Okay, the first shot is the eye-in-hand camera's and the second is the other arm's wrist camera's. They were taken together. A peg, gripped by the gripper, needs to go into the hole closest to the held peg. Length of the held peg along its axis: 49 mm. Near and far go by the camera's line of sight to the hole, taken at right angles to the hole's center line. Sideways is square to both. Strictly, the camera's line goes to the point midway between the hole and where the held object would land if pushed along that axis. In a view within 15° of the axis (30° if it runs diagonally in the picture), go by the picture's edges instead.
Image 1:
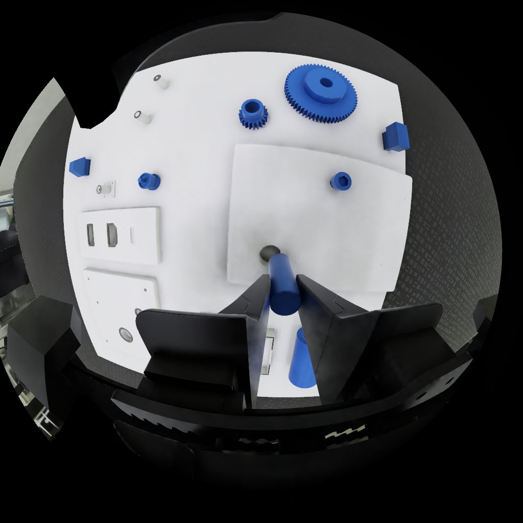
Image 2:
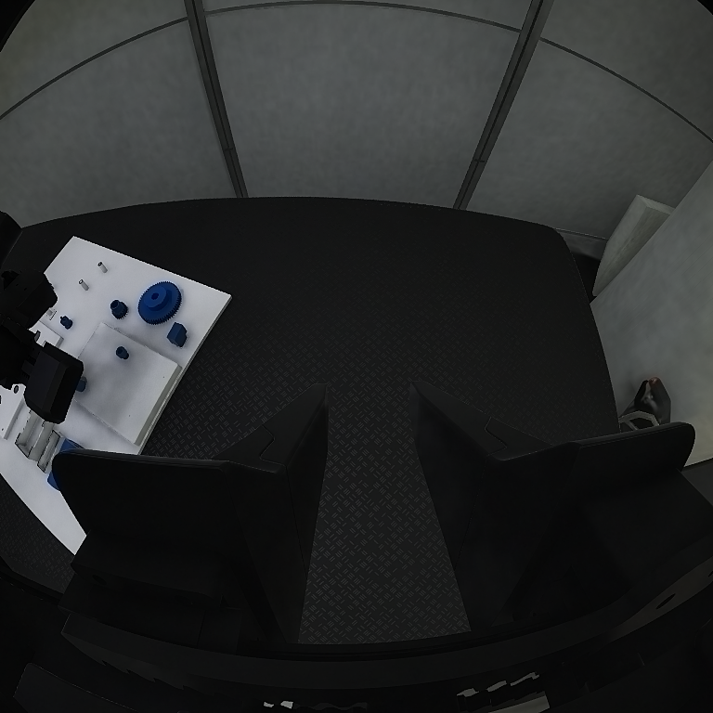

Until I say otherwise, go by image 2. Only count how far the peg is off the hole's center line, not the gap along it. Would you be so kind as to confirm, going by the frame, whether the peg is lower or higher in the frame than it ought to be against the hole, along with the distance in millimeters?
Lower, 3.8 mm
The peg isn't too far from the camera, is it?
No, it isn't.
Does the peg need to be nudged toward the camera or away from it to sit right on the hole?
Away from it
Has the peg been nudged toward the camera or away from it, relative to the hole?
Toward it
